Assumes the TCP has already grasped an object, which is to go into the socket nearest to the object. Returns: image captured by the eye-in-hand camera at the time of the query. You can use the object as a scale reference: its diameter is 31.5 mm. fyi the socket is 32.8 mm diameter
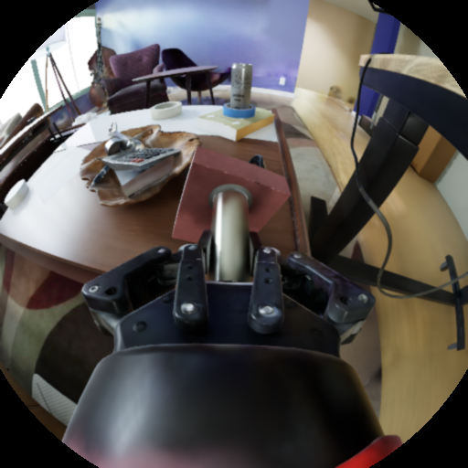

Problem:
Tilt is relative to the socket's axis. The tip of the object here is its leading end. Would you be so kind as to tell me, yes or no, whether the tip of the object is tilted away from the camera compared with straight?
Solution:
No
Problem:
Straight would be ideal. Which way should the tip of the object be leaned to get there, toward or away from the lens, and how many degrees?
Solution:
Away from the lens, 4°
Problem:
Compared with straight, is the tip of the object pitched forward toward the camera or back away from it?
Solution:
The tip is pitched forward toward the camera.
